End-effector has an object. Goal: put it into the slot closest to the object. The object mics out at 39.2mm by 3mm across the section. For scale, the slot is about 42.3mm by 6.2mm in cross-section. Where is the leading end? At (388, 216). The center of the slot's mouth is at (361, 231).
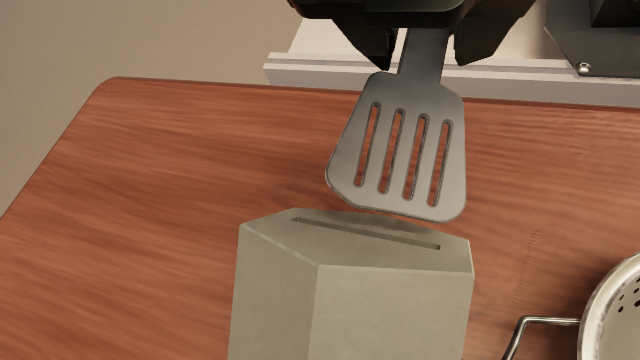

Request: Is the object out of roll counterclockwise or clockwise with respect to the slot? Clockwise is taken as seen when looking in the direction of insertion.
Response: Counterclockwise

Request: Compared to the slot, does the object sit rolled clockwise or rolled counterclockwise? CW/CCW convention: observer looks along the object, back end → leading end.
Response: Counterclockwise
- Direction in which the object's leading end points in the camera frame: [-0.25, 0.95, -0.20]
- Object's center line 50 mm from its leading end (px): (424, 52)
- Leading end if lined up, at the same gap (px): (363, 211)

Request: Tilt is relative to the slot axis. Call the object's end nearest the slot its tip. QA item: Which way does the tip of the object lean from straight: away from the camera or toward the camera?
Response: The tip leans 18° toward the camera.

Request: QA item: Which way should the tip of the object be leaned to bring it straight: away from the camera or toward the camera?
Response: The tip should be leaned 18° away from the camera.
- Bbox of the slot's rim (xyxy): [288, 216, 440, 250]

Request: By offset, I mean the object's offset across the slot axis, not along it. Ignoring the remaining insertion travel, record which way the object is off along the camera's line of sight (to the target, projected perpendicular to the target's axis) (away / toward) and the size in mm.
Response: Toward, 2 mm

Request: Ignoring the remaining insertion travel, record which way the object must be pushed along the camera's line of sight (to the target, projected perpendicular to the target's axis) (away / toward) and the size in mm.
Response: Away, 2 mm

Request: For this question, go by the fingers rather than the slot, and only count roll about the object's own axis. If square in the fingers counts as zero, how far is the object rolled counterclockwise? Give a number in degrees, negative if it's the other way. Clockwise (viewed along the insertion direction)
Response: 20
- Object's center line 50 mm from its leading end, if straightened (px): (415, 24)

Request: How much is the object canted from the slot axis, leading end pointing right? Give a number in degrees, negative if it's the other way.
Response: -5

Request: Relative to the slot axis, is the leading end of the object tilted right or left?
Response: Left
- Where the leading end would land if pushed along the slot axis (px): (386, 237)
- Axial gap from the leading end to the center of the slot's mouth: 6 mm
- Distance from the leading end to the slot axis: 7 mm
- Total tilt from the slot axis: 19°
